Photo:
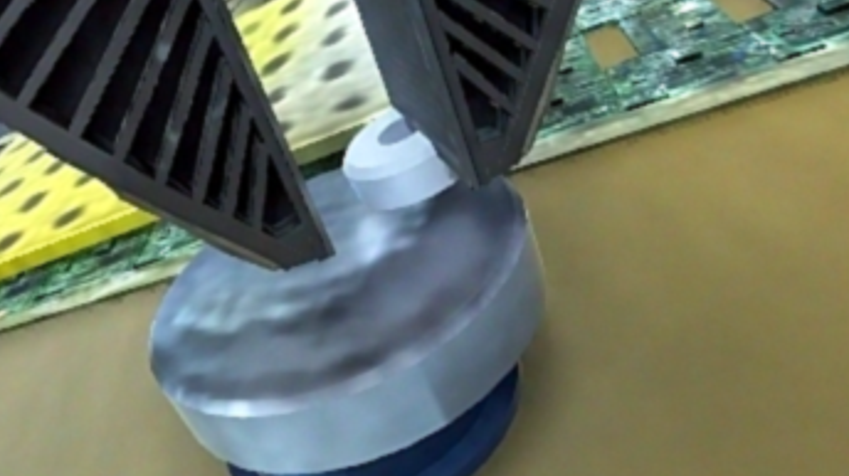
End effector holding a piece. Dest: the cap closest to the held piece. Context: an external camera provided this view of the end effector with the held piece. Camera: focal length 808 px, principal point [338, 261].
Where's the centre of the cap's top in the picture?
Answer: [324, 259]

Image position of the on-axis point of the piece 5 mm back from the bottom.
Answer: [401, 128]

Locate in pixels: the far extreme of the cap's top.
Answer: [301, 179]

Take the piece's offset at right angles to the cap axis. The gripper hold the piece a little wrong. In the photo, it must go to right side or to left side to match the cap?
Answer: Left side

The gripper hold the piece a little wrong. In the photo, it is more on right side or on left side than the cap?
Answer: Right side

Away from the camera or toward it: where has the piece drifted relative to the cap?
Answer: Away from it

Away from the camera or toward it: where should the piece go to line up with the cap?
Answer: Toward it

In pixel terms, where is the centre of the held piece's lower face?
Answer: [421, 164]

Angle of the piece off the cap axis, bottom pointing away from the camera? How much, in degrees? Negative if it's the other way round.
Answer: -1

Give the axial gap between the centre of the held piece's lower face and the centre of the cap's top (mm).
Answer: 5 mm

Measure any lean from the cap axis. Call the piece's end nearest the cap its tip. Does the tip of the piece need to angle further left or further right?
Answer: Further left

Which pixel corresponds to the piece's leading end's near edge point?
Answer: [438, 192]

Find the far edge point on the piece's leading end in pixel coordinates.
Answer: [406, 141]
